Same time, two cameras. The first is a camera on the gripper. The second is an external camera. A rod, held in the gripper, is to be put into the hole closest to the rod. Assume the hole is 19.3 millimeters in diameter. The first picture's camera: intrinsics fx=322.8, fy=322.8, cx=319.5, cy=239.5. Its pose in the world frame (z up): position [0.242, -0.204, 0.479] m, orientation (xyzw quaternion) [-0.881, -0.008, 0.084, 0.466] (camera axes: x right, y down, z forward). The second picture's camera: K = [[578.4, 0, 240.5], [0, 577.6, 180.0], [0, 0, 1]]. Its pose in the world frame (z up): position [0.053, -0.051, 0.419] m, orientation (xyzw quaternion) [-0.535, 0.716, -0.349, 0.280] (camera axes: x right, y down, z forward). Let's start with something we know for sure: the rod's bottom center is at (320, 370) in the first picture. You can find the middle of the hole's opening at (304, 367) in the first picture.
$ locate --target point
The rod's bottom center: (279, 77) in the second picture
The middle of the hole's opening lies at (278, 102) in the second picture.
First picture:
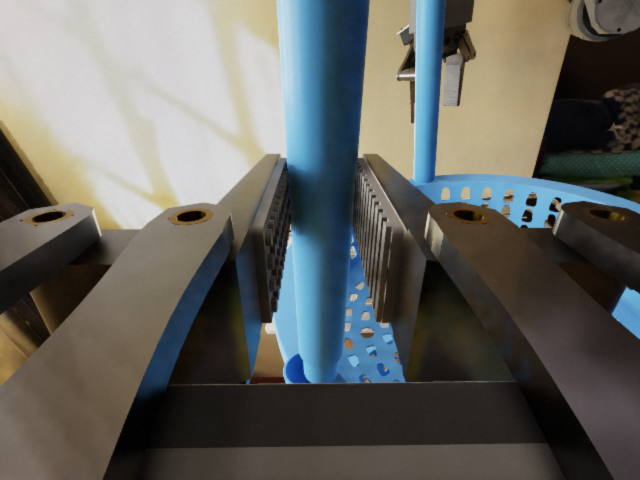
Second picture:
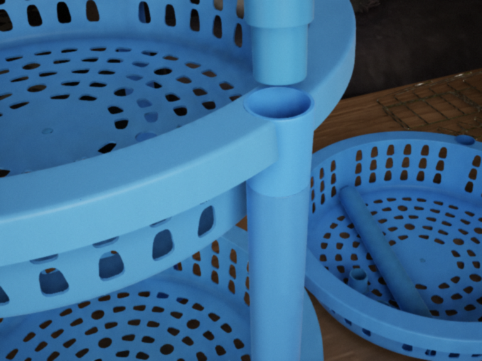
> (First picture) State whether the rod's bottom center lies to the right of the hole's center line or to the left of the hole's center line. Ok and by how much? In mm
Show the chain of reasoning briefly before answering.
Bottom at (320, 370), hole at (304, 367)
Gap along the axis ≈ 3.3 mm
Pushed straight in, it lands at (321, 374)
Its miss has a component of 15.5 px right
Scale that way ≈ 1.93 px/mm
Offset = 15.5 / 1.93 = 8.0 mm
Answer: Right, 8.0 mm
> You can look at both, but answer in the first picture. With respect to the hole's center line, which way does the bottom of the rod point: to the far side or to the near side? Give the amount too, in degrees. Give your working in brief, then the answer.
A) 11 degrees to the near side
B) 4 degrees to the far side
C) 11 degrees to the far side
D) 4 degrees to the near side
Bottom at (320, 370)
50 mm back along its center line: (321, 302)
If it were straight, that would be at (304, 299)
The difference has a component of 5.8 px to the near side
At about 1.67 px/mm, that's 5.8 / 1.67 = 3.5 mm
Its back end leans asin(3.5 / 50) = 4° that way, so its bottom points to the far side
Answer: B
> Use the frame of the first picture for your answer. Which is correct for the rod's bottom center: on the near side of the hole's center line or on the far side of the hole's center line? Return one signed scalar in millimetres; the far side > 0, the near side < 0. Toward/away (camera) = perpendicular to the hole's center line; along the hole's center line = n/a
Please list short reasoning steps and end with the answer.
The first picture: bottom at (320, 370), hole at (304, 367)
The second picture: bottom at (279, 77), hole at (278, 102)
Let g be the gap along the axis, d the offset away from the first picture's camera, and s the offset to the right in the first picture
s ≈ 8.0 mm
In the first picture it looks -3.7 mm out along the axis: 0.59 g + 0.81 d - 0.03 s = -3.7
In the second picture it looks 8.0 mm out along the axis: 0.87 g - 0.3 d + 0.38 s = 8.0
Solving: g = 3.4 mm, d = -6.7 mm
Answer: -6.7
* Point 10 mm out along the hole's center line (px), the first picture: (300, 356)
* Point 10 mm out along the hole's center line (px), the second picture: (279, 72)
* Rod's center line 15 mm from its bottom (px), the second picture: (279, 30)
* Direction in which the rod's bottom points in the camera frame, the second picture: [0.04, 0.88, 0.48]
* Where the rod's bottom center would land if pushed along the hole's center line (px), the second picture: (279, 86)
